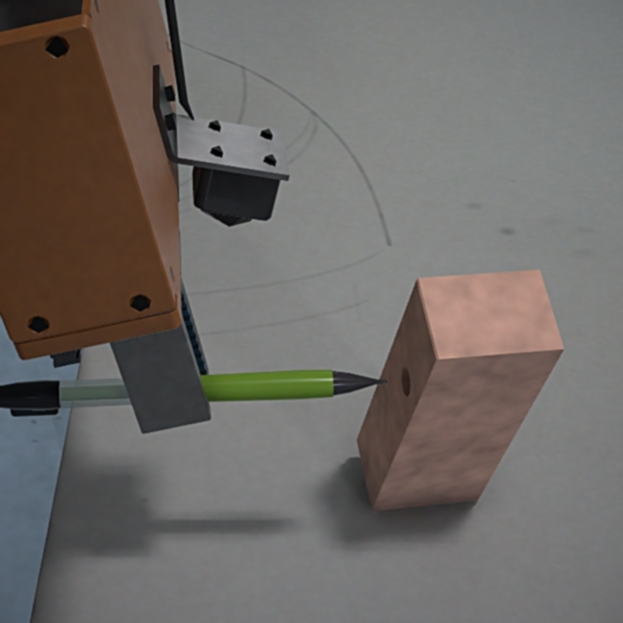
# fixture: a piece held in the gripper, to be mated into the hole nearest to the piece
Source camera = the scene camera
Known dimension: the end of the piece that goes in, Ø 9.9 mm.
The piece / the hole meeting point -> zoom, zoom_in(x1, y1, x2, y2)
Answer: zoom_in(300, 300, 460, 460)
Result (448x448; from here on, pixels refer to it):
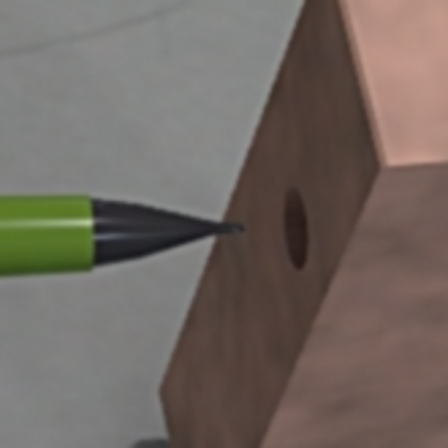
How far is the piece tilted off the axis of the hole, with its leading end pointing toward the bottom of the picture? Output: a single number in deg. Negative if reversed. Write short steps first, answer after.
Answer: Leading end at (244, 227)
20 mm back along its center line: (81, 233)
If it were straight, that would be at (85, 240)
The difference has a component of 7.3 px toward the top of the picture
At about 8.27 px/mm, that's 7.3 / 8.27 = 0.9 mm
Its back end leans asin(0.9 / 20) = 3° that way, so its leading end points toward the bottom of the picture
Answer: 3
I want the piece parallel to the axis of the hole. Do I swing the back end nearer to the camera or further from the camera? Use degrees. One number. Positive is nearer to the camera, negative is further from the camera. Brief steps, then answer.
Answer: Leading end at (244, 227)
20 mm back along its center line: (81, 233)
If it were straight, that would be at (85, 240)
The difference has a component of 4.7 px further from the camera
At about 1.84 px/mm, that's 4.7 / 1.84 = 2.6 mm
Its back end leans asin(2.6 / 20) = 7° that way, so its leading end points nearer to the camera
Answer: 7
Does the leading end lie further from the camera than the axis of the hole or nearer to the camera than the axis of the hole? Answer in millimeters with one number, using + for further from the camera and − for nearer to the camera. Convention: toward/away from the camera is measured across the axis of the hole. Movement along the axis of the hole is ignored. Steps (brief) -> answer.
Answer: Leading end at (244, 227), hole at (295, 228)
Gap along the axis ≈ 8.5 mm
Pushed straight in, it lands at (311, 221)
Its miss has a component of 16.3 px nearer to the camera
Scale that way ≈ 2.24 px/mm
Offset = 16.3 / 2.24 = 7.3 mm
Answer: -7.3
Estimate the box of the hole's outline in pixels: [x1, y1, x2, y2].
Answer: [283, 186, 308, 270]
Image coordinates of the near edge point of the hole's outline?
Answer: (307, 227)
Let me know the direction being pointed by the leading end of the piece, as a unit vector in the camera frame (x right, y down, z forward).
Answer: [1.00, -0.04, 0.09]
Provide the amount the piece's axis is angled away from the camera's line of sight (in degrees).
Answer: 82
